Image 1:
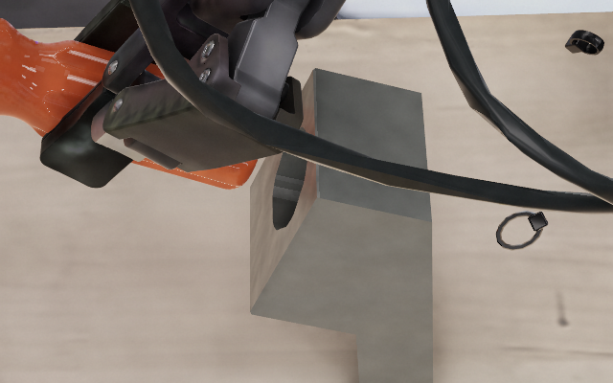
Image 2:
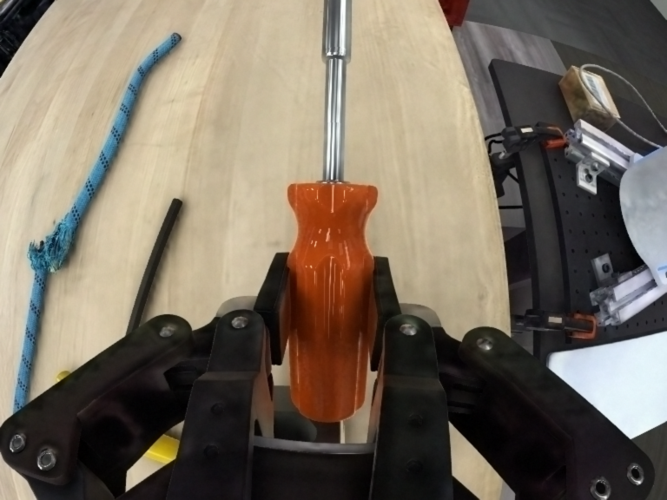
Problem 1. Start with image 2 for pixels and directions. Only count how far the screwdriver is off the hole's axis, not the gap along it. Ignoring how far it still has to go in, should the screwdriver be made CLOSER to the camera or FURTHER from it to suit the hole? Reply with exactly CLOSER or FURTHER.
CLOSER

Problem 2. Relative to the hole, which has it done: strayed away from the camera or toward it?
away

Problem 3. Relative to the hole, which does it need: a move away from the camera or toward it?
toward

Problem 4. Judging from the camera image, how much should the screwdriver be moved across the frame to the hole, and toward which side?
21 mm toward the left

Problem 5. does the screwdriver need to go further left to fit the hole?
yes

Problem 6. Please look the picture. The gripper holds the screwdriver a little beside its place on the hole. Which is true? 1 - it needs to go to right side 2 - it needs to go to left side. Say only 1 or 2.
2

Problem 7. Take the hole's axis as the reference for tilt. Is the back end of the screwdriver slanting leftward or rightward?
It slants rightward.

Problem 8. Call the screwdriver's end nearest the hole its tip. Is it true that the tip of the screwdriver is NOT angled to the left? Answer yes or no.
no

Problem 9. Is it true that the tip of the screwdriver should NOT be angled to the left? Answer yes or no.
yes

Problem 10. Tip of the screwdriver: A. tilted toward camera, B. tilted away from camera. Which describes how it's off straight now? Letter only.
B
